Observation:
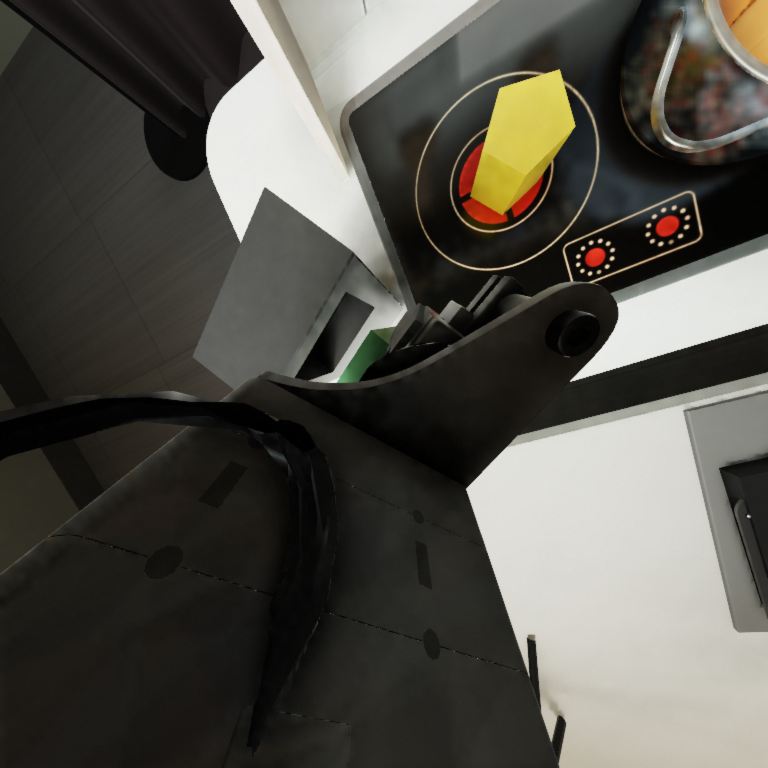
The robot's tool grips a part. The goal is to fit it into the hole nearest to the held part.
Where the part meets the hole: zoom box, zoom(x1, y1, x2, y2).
zoom(240, 240, 430, 430)
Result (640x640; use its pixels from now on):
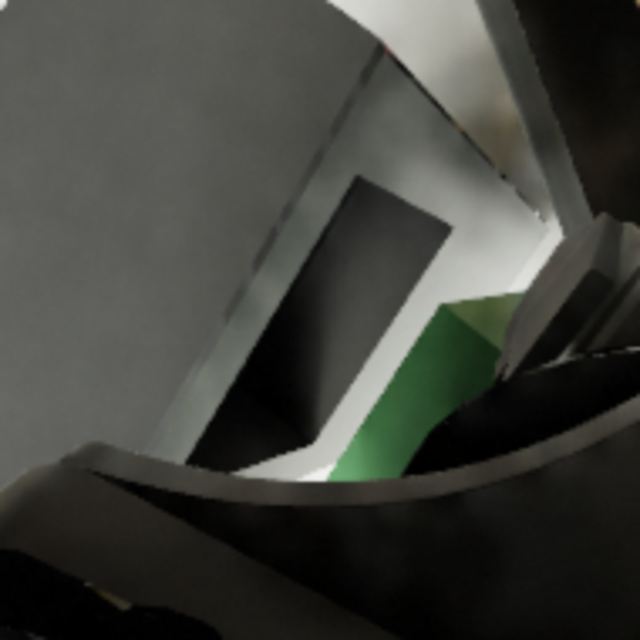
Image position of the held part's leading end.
(412, 411)
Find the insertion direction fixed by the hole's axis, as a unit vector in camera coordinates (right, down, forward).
[-0.80, -0.60, 0.04]
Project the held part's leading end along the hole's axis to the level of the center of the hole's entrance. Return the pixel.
(334, 351)
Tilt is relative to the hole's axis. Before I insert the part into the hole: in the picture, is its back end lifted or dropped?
Dropped
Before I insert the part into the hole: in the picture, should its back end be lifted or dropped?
Lifted
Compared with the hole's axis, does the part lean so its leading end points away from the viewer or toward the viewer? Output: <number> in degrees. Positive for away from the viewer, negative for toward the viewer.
1
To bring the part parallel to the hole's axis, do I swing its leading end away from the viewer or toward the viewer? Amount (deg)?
toward, 1°
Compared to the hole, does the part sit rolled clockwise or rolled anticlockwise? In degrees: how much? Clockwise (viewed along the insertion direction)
anticlockwise, 7°
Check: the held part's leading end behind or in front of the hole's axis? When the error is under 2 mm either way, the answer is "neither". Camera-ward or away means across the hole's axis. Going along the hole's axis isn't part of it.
behind
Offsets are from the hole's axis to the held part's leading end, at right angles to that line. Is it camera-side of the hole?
No.
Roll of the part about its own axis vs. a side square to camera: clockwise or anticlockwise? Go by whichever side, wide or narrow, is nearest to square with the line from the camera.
anticlockwise
